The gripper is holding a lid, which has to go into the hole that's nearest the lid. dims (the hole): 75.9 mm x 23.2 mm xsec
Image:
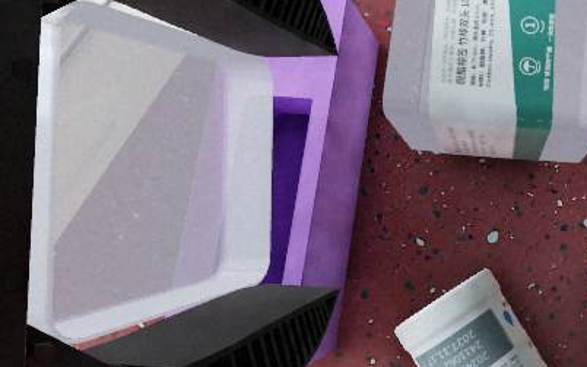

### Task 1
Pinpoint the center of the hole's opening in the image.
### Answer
(260, 204)
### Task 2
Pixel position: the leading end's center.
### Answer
(247, 169)
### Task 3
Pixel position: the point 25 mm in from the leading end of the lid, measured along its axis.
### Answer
(190, 170)
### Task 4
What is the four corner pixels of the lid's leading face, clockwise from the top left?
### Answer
(224, 72), (274, 71), (270, 270), (220, 268)
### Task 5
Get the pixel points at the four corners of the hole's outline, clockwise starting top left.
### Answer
(246, 93), (312, 99), (275, 323), (203, 317)
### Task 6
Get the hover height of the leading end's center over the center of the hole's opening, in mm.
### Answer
12
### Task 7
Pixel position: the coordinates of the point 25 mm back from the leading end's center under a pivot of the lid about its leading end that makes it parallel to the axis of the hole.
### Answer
(205, 155)
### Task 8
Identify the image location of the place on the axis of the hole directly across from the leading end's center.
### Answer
(243, 200)
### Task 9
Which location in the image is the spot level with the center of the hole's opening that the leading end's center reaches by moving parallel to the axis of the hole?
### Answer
(263, 175)
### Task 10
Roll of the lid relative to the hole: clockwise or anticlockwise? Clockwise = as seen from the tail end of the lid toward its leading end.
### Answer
anticlockwise
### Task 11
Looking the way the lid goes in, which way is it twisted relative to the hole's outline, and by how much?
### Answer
Counterclockwise, 4°
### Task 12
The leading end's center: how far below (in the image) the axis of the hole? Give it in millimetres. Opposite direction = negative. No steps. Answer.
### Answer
-9
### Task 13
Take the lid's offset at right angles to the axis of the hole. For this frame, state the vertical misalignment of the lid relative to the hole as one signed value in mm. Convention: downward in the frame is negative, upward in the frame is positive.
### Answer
+9 mm
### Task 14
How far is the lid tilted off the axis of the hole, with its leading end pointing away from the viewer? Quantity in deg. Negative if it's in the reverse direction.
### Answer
-6
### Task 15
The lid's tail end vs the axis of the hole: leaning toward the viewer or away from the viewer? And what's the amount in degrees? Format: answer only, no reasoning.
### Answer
6° away
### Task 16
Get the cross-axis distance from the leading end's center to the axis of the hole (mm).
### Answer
10
